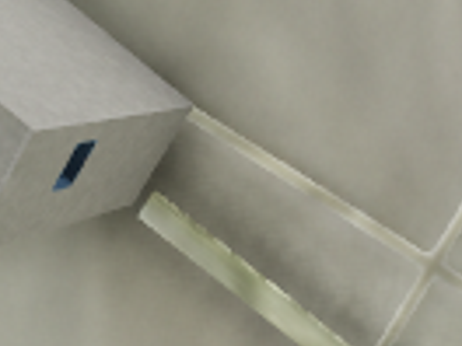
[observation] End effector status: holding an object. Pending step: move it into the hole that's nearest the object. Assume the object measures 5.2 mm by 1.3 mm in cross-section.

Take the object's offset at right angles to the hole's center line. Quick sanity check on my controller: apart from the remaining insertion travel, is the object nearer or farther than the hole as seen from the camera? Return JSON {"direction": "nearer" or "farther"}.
{"direction": "farther"}
